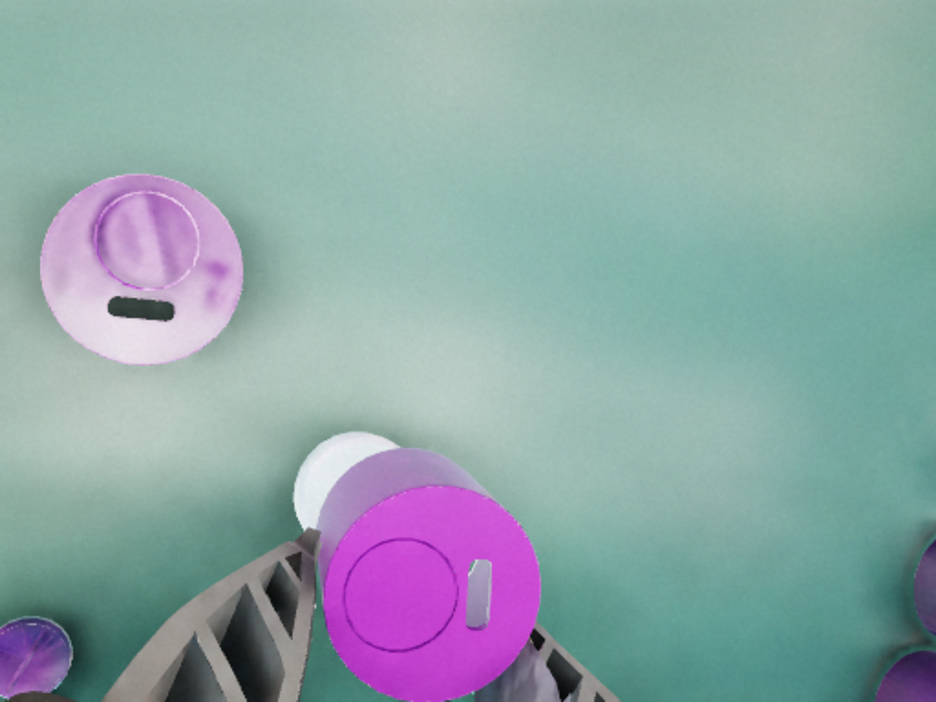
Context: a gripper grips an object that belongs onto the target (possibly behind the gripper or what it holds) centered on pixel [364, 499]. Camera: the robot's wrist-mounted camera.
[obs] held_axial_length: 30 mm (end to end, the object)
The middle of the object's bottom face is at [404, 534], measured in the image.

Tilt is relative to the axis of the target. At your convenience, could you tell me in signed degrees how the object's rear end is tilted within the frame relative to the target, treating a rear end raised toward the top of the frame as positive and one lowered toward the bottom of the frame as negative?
-2°

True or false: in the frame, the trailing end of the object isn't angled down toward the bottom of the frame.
False

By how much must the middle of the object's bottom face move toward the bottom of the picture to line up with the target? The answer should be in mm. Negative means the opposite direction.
-1.4

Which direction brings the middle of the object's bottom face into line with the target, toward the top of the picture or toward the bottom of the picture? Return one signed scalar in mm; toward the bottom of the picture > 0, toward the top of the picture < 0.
-1.4

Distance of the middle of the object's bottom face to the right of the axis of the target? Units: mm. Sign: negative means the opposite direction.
1.2

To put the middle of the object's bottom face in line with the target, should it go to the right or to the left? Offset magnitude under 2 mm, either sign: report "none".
none
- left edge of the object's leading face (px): [315, 537]
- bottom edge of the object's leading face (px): [403, 620]
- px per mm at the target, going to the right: 5.5
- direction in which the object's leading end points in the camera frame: [-0.20, -0.05, 0.98]
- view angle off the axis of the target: 16°
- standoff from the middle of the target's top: 23.0 mm
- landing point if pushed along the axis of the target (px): [370, 507]
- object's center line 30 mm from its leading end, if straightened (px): [467, 585]
